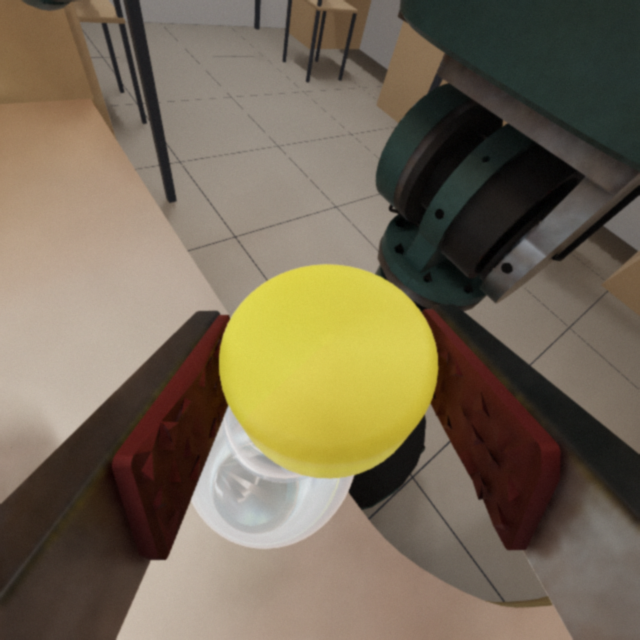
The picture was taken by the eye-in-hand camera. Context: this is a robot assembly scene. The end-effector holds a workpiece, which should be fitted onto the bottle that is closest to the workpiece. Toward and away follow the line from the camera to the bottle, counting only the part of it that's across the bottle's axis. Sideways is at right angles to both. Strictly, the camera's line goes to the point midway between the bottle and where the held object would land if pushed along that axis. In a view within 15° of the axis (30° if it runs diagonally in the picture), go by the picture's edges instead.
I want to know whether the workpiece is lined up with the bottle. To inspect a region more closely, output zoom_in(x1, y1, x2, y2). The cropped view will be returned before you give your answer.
zoom_in(110, 230, 470, 590)
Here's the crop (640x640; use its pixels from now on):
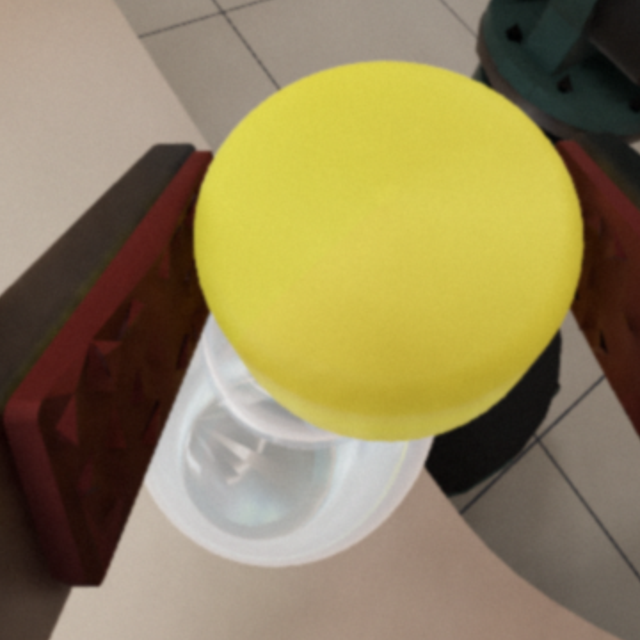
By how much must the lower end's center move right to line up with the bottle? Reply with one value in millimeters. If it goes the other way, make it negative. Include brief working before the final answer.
Lower end at [385, 263], bottle at [327, 291]
Gap along the axis ≈ 16.8 mm
Pushed straight on, it lands at [360, 307]
Its miss has a component of 36.0 px right
Scale that way ≈ 6.69 px/mm
Offset = 36.0 / 6.69 = 5.4 mm
So: -5.4
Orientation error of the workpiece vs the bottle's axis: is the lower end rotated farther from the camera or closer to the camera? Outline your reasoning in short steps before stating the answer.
If it were straight, the workpiece would be seen about 27° from end-on
It's seen about 22° from end-on
Its upper end leans 27 - 22 = 5° closer to the camera, so its lower end points farther from the camera
So: farther
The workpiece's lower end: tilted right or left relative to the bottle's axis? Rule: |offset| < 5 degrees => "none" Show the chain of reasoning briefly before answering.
Lower end at [385, 263]
10 mm back along its center line: [386, 228]
If it were straight, that would be at [406, 228]
The difference has a component of 17.2 px left
At about 9.07 px/mm, that's 17.2 / 9.07 = 1.9 mm
Its upper end leans asin(1.9 / 10) = 11° that way, so its lower end points right
So: right
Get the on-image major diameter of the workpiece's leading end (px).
327 px
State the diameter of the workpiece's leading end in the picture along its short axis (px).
308 px
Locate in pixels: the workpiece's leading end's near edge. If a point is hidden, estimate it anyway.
[313, 426]
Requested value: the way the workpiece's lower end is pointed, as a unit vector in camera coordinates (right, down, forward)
[0.00, 0.54, 0.84]
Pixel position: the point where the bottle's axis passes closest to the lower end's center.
[346, 245]
